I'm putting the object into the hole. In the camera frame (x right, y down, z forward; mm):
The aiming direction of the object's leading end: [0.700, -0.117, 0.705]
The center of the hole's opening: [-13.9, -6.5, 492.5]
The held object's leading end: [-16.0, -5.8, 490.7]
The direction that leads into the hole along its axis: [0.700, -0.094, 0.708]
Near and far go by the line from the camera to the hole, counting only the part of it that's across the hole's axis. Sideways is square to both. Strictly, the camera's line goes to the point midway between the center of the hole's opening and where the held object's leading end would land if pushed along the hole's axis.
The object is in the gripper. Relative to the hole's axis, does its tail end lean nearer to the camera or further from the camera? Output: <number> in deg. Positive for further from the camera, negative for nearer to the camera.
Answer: 0

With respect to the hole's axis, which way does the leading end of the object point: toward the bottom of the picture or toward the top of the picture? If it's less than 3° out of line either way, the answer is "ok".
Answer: ok

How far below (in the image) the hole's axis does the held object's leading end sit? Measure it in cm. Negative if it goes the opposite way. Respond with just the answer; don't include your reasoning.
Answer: 0.0
